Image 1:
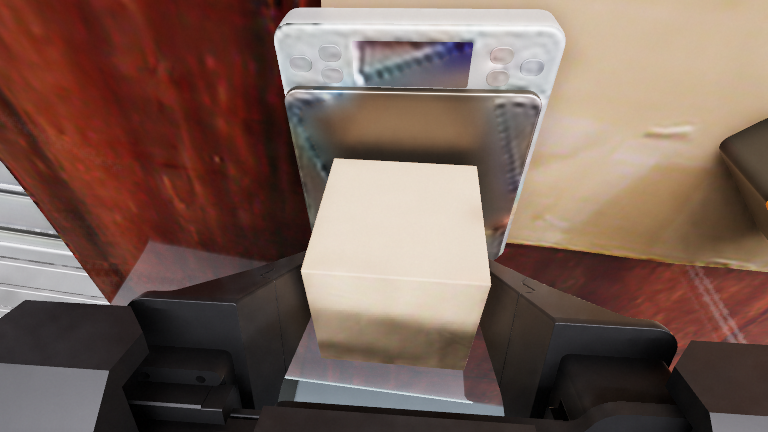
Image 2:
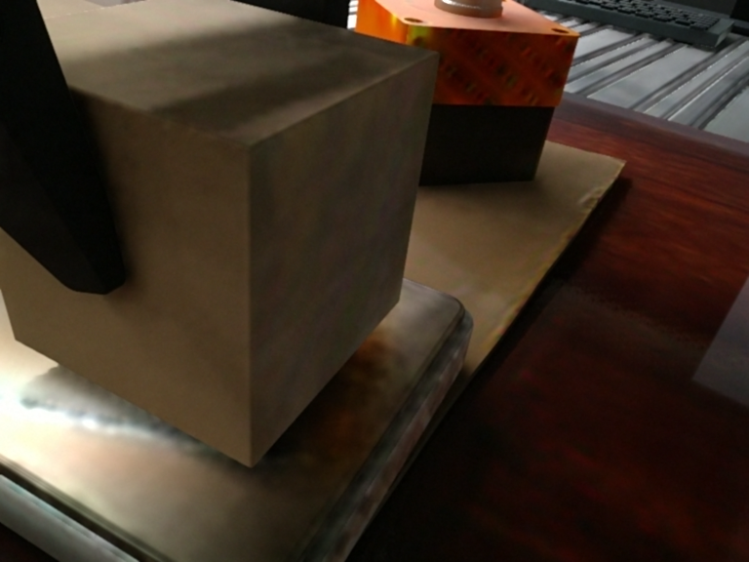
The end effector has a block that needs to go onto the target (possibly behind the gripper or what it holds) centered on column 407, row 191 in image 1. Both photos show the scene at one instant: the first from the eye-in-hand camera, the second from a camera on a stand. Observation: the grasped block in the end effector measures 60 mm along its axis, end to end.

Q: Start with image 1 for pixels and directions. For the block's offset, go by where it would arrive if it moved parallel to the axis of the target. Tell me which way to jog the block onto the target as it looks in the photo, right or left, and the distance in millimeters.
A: Right, 2.0 millimeters

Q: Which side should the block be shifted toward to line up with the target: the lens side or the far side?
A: the lens side
